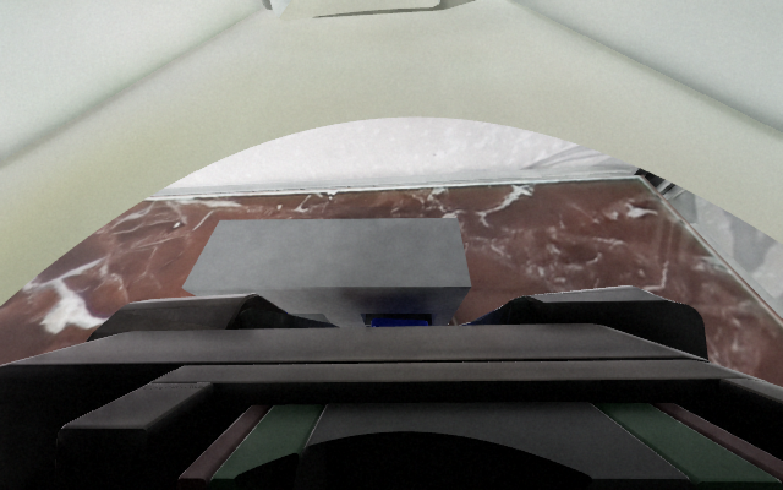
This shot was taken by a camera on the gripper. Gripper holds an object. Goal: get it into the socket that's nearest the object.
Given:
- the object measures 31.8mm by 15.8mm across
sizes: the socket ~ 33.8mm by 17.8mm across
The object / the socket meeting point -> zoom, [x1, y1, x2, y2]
[340, 260, 480, 400]
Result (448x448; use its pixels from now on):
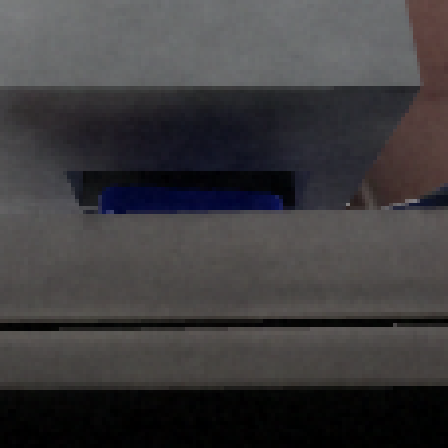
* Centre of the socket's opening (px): [187, 190]
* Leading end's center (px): [189, 198]
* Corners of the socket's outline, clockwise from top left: [64, 171], [312, 171], [296, 208], [79, 207]
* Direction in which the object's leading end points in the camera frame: [0.00, -0.82, 0.57]
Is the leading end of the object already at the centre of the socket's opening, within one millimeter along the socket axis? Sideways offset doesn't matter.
Yes
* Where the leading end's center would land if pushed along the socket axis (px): [189, 194]
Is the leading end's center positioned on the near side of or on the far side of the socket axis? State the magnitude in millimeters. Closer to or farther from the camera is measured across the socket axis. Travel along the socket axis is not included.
Far side, 1.6 mm
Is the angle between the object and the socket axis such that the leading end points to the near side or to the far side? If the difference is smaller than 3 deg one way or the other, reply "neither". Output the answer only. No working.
neither
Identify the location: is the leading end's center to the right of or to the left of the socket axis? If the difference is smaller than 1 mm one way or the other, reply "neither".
neither
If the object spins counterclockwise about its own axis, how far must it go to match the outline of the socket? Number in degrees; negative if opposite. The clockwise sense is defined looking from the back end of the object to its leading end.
9
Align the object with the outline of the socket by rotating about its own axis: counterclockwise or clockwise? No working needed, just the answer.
Counterclockwise
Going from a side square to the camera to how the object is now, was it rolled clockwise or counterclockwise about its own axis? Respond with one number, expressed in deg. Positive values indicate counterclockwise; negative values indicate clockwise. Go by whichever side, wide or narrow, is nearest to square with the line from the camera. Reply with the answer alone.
-10
